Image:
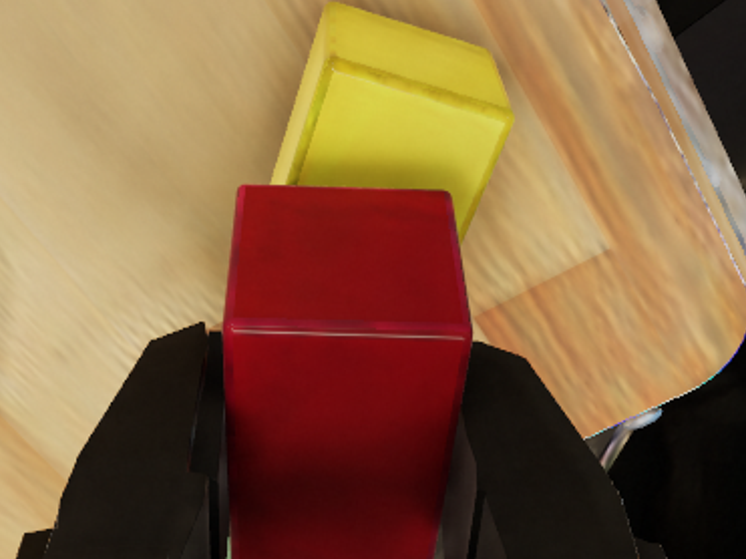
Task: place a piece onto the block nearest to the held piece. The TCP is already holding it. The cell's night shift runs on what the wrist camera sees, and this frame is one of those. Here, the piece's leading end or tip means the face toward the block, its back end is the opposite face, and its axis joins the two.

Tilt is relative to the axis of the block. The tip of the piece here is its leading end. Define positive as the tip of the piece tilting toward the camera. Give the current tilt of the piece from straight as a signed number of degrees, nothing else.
9.1
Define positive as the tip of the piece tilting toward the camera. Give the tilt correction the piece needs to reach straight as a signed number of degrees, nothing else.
-9.1
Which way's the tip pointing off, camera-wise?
Toward the camera.
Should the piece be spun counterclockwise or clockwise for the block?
Clockwise
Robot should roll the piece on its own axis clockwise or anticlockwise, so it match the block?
clockwise
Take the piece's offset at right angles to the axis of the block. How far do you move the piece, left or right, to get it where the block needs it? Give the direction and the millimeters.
4 mm right
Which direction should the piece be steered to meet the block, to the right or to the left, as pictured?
It should be steered to the right.
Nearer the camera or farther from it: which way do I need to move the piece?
Nearer the camera.
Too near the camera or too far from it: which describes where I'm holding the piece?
Too far from it.
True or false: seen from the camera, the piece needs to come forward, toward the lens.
True
